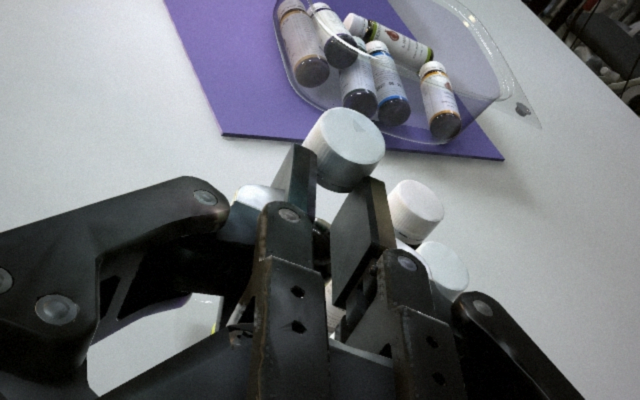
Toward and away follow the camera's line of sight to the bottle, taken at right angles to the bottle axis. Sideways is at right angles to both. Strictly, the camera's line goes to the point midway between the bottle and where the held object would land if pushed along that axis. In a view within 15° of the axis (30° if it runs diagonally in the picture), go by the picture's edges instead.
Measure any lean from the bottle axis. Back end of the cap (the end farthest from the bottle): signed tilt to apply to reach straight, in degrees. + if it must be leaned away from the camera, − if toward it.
9°

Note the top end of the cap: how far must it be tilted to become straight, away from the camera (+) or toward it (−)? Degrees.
9°

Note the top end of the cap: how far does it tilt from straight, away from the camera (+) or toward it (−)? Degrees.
-9°

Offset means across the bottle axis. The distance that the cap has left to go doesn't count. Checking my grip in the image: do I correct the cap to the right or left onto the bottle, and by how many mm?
Right, 10.4 mm

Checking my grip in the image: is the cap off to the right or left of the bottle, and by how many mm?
Left, 10.4 mm

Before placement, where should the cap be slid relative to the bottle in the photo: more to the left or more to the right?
It should be slid more to the right.
